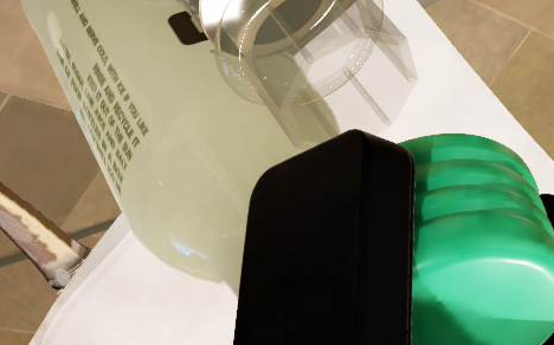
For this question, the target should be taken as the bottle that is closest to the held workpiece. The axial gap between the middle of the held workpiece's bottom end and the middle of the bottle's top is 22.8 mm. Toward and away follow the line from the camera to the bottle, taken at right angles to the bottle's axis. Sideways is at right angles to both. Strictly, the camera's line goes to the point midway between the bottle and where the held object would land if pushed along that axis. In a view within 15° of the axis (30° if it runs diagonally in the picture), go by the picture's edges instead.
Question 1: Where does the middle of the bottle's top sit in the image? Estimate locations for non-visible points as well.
[351, 93]
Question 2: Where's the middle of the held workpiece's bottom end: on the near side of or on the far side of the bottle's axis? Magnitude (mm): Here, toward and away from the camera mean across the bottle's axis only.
near side, 1.0 mm
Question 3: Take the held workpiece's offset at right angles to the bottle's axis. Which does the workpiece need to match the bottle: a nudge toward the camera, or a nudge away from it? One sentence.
It needs a nudge away from the camera.
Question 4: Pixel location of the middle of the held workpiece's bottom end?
[425, 206]
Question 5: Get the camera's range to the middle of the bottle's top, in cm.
15.4 cm
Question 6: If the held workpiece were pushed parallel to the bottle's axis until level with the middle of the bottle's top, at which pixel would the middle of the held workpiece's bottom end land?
[339, 95]
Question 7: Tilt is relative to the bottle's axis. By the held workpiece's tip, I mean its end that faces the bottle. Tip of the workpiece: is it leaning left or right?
Right.
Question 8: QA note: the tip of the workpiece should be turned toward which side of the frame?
Left
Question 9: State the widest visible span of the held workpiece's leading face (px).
221 px
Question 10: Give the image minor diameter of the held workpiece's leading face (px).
139 px
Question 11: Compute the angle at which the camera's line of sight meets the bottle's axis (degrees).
46°
